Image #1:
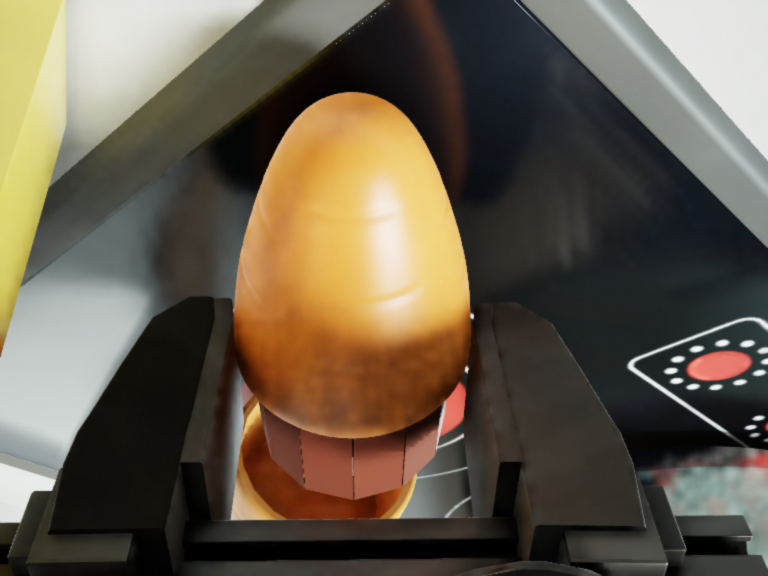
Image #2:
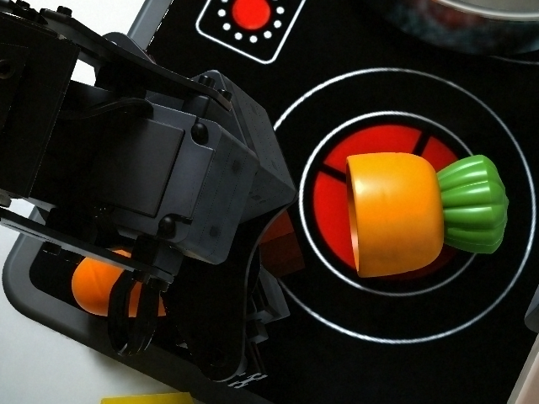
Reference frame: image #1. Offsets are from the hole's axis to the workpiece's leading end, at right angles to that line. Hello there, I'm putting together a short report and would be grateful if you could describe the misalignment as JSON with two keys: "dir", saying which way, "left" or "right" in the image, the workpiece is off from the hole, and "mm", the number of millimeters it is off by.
{"dir": "right", "mm": 1.8}
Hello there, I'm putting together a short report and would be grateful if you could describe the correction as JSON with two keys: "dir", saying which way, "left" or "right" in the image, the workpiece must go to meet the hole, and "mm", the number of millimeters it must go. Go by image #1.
{"dir": "left", "mm": 1.8}
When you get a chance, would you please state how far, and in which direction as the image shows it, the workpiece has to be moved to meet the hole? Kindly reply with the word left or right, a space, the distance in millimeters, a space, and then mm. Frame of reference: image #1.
left 1.8 mm
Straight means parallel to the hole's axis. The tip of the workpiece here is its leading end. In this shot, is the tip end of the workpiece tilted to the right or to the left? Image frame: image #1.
It's tilted to the right.
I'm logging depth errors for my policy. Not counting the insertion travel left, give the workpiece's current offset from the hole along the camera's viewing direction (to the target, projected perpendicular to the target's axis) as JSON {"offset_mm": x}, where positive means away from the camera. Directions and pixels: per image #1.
{"offset_mm": -3.6}
